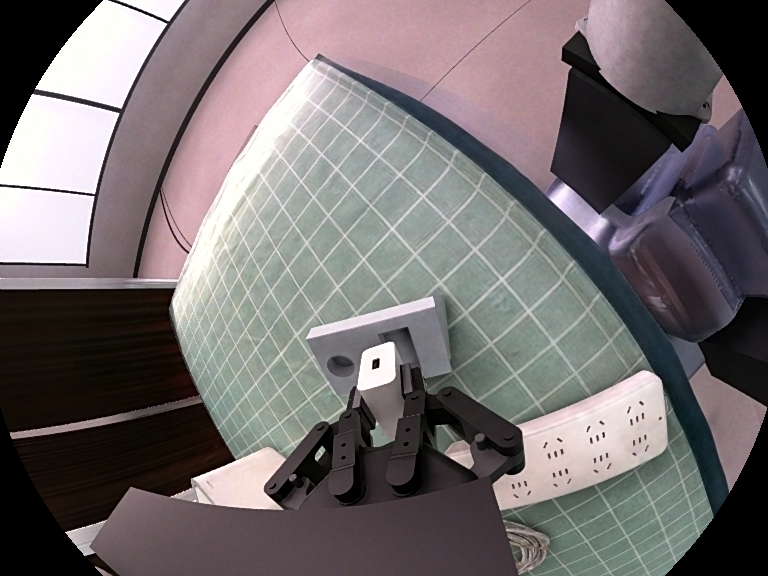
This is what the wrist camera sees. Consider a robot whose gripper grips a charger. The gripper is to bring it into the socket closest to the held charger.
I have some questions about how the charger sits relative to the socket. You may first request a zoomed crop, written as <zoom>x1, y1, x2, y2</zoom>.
<zoom>300, 280, 440, 420</zoom>
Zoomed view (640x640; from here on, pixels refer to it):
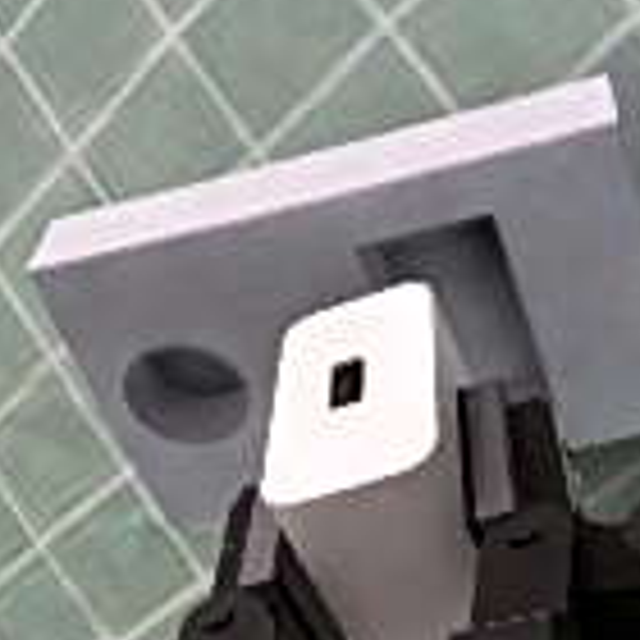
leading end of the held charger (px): (410, 412)
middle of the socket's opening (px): (461, 335)
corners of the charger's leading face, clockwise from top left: (296, 320), (419, 278), (516, 494), (403, 529)
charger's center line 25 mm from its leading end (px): (412, 502)
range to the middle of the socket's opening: 24.2 cm
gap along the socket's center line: 24.1 mm
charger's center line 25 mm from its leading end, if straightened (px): (405, 512)
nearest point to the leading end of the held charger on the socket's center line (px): (461, 417)
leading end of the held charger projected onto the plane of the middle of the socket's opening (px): (415, 331)

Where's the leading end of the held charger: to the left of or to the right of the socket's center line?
left

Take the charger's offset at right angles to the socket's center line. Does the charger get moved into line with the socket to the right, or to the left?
right

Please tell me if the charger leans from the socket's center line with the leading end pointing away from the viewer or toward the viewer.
away

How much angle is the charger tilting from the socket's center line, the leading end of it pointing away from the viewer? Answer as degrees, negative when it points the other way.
5

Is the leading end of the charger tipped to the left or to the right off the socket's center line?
left

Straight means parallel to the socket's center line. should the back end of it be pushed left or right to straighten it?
left

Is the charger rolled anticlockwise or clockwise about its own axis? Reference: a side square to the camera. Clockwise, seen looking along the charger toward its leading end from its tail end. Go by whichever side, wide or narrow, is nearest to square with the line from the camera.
anticlockwise

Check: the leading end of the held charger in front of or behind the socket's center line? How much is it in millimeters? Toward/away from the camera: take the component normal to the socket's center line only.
0.9 mm in front

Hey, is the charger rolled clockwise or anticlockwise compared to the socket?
anticlockwise

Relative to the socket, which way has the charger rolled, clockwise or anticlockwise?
anticlockwise
